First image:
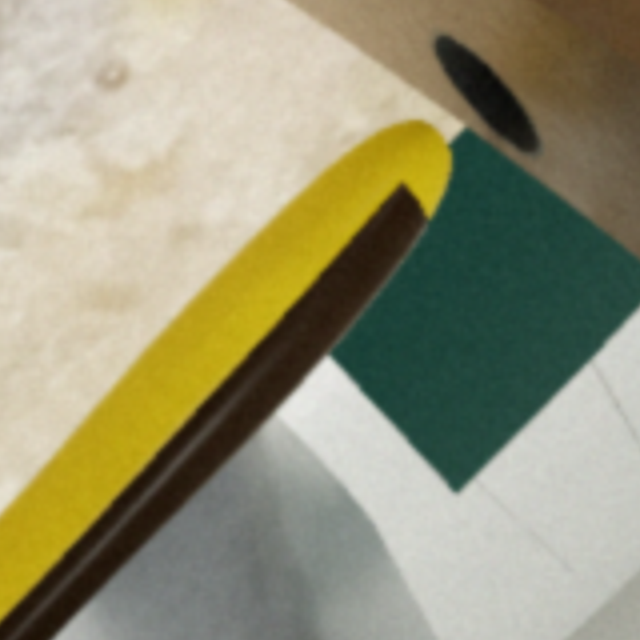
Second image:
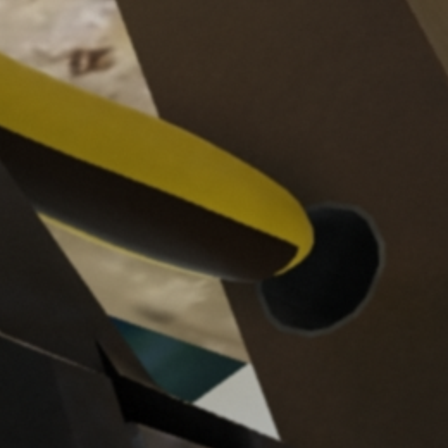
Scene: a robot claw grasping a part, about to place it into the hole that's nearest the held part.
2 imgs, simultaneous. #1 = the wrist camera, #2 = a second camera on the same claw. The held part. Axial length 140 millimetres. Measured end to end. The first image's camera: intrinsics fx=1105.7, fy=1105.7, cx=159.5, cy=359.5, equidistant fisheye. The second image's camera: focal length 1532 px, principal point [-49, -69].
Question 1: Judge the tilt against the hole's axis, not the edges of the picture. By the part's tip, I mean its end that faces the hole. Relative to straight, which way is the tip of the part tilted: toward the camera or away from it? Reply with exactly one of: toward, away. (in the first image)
away

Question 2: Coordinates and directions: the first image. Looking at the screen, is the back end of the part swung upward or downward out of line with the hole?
downward

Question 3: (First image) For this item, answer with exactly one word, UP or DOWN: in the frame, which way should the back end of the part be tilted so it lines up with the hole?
UP
